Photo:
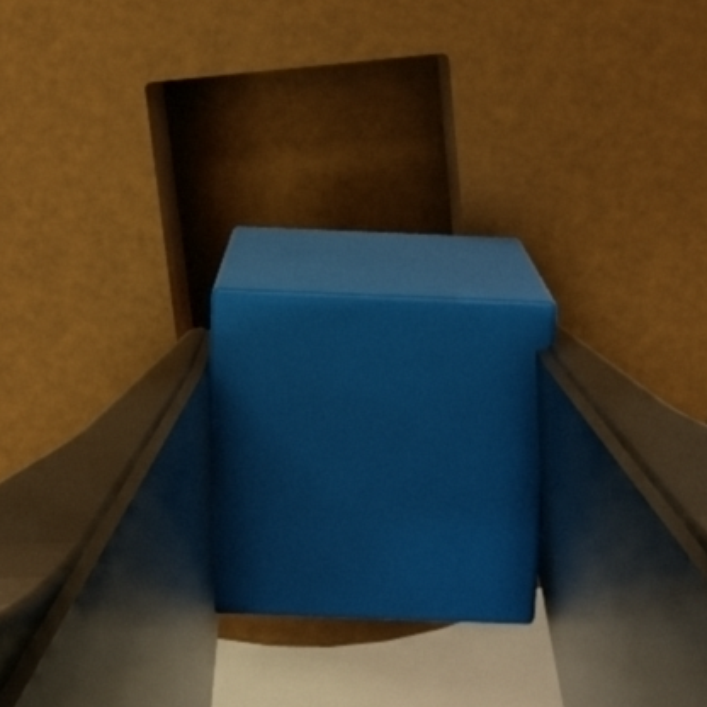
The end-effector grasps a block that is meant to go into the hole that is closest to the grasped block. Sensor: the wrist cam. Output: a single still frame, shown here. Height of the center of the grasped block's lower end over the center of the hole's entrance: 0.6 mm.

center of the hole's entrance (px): (312, 217)
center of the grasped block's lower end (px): (370, 370)
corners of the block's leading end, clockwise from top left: (233, 225), (520, 237), (502, 510), (224, 499)
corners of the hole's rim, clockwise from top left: (143, 82), (448, 52), (473, 346), (181, 376)
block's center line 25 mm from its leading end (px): (376, 449)
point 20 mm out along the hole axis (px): (311, 261)
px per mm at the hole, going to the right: 9.9
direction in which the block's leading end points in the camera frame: [-0.01, -0.21, 0.98]
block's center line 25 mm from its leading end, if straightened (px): (379, 453)
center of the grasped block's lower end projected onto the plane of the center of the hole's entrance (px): (370, 369)

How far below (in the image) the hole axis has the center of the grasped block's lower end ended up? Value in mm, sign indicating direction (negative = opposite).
16

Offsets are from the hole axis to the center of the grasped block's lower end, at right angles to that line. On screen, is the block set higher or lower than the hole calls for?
lower

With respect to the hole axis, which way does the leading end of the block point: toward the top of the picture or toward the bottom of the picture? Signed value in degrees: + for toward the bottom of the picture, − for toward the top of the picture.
1

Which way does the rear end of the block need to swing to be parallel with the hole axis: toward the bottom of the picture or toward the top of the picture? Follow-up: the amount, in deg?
down, 1°

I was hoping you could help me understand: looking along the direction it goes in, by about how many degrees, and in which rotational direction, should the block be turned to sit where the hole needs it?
8° counterclockwise

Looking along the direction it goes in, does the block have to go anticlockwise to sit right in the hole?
Yes

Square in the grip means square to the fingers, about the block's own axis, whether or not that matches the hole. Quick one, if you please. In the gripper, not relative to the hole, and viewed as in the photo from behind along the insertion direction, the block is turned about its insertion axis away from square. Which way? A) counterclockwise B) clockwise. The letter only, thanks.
B

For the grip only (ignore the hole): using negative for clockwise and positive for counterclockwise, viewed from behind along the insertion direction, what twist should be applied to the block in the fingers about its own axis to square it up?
5°
